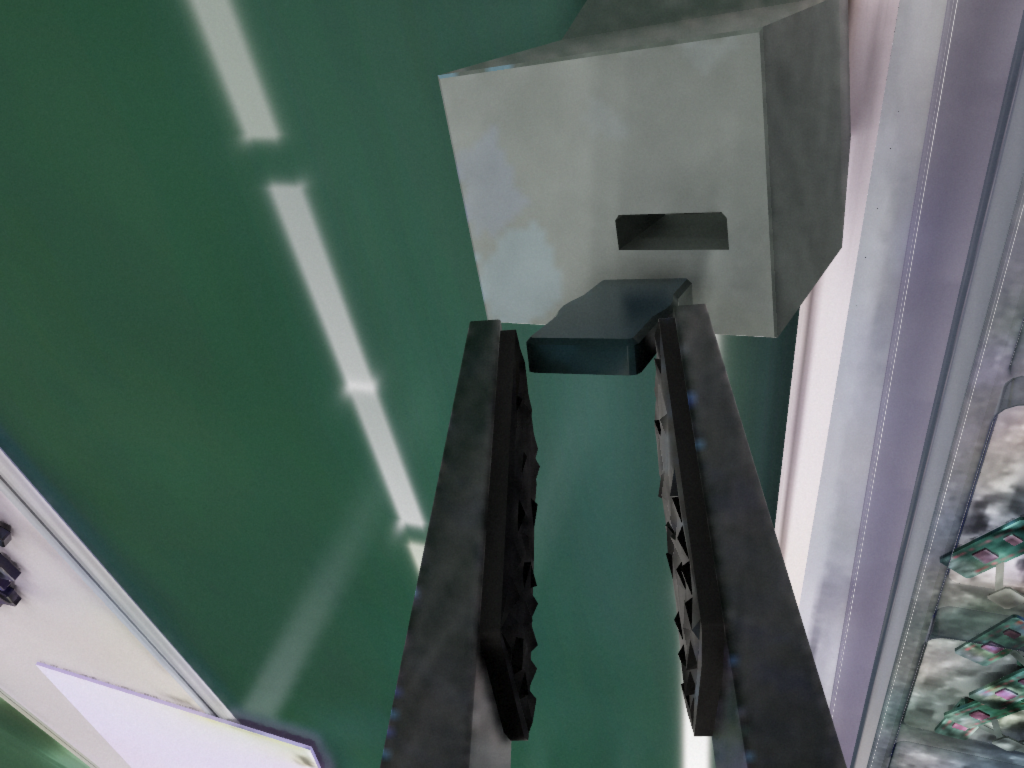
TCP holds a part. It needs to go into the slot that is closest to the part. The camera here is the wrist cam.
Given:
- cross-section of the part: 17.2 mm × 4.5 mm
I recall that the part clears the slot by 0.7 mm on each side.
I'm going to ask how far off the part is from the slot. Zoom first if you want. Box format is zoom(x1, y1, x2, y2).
zoom(500, 110, 890, 500)
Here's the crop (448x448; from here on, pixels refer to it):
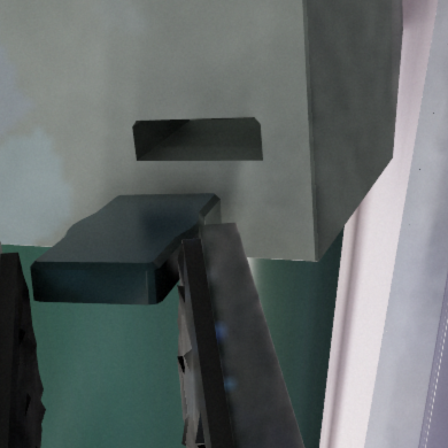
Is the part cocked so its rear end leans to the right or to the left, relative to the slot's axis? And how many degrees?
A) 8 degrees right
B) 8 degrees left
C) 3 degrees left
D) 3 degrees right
A
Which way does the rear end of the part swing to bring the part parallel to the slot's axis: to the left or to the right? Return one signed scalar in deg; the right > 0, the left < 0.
-8
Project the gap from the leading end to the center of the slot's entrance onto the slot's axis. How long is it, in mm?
3.8 mm
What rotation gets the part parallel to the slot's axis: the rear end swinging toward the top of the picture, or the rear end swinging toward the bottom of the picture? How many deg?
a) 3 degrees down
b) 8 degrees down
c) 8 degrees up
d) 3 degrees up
b
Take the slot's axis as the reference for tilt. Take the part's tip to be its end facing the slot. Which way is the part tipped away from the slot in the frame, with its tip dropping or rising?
dropping
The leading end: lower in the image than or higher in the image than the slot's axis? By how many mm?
9.2 mm lower
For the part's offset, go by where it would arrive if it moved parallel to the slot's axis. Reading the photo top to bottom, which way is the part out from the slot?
Toward the bottom
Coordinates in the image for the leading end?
(168, 208)
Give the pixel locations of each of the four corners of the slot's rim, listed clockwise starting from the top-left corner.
(131, 120), (260, 117), (263, 160), (136, 160)
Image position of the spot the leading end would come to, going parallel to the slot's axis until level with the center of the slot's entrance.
(179, 199)
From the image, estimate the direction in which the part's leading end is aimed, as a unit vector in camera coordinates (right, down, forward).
[0.40, -0.34, 0.85]
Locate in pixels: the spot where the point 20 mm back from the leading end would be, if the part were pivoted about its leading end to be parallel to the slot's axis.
(103, 266)
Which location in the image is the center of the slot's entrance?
(195, 140)
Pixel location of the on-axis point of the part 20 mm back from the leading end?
(125, 249)
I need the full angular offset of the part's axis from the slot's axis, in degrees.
11
